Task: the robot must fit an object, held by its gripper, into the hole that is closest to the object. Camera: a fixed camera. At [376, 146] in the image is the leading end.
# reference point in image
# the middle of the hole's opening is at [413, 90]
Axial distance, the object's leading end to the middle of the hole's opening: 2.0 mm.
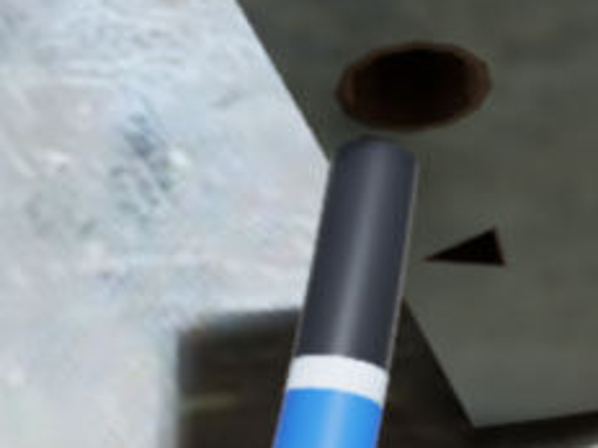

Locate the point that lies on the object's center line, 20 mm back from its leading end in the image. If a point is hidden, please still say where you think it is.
[339, 371]
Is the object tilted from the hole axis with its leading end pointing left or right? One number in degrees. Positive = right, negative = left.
9
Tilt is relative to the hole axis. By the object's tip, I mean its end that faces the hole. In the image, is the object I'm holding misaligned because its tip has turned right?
Yes
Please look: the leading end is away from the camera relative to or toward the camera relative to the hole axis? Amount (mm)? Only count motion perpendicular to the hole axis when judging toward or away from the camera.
away, 5.2 mm
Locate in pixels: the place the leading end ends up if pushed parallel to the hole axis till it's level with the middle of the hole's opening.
[375, 127]
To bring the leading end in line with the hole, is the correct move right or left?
right
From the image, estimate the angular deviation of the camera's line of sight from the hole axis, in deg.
56°
